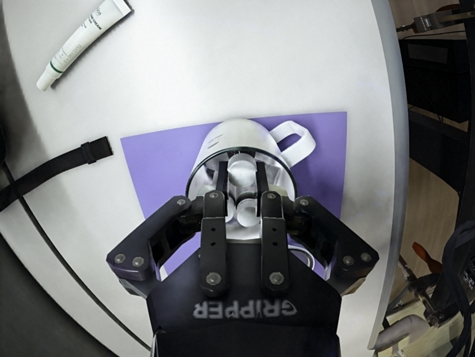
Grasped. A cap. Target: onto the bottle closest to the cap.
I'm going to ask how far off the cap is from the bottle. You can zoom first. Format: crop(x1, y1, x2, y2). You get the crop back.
crop(200, 90, 300, 190)
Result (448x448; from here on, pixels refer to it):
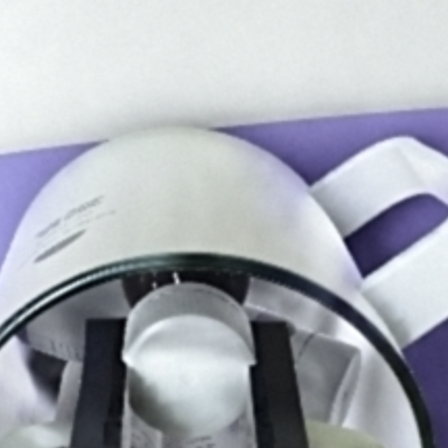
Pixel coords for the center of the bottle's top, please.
[187, 294]
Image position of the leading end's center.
[187, 343]
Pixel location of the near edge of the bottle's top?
[184, 249]
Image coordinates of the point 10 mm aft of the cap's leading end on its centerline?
[188, 369]
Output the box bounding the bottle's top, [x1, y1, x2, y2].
[141, 249, 234, 337]
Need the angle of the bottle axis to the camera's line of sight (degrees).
20.3
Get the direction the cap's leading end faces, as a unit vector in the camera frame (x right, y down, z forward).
[0.00, -0.44, 0.90]
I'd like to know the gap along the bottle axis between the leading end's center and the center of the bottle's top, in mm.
10.8
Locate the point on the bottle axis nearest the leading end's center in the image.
[189, 317]
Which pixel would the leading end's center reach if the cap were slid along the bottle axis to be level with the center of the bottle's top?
[185, 319]
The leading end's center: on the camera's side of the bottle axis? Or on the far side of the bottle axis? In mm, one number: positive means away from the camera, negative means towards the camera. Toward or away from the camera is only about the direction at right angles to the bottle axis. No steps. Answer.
+4.5
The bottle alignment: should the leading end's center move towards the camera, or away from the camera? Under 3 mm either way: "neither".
Towards
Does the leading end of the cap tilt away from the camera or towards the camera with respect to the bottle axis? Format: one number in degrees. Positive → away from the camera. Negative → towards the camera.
-0.6
